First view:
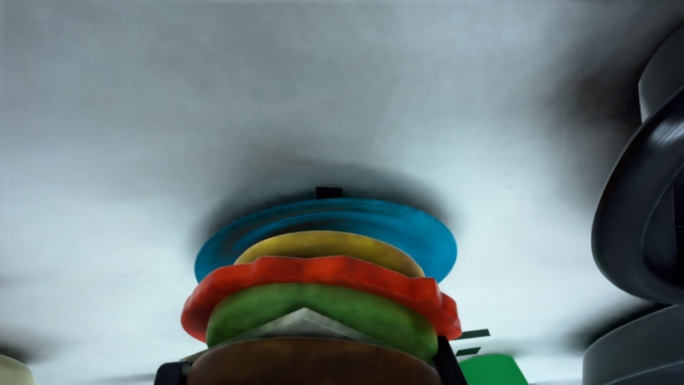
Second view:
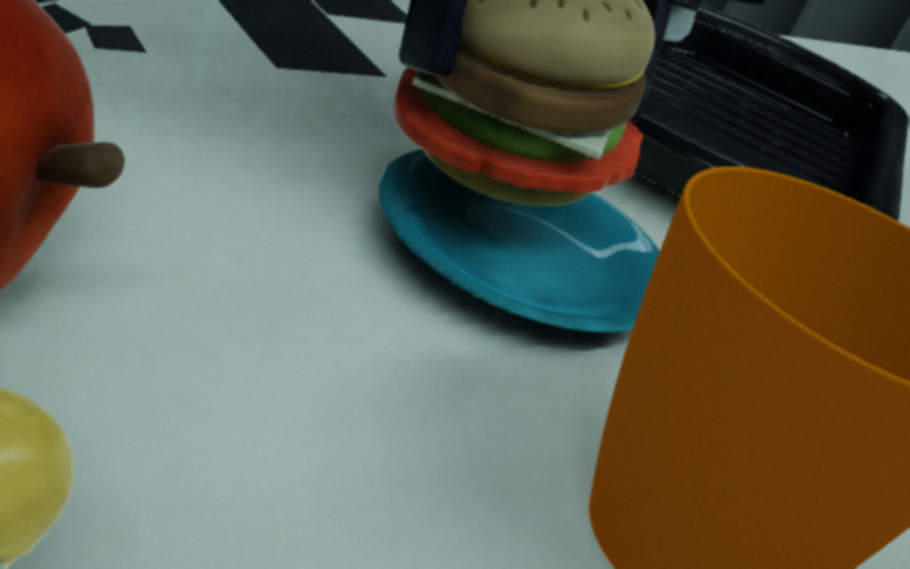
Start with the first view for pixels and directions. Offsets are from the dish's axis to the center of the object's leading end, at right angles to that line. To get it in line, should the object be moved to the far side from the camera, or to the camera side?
To the far side from the camera, 23 mm.
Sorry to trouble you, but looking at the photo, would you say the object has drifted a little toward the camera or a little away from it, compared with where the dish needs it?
toward
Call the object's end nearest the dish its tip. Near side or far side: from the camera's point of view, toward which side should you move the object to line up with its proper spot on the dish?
Far side
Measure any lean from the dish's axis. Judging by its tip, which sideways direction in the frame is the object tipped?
Right
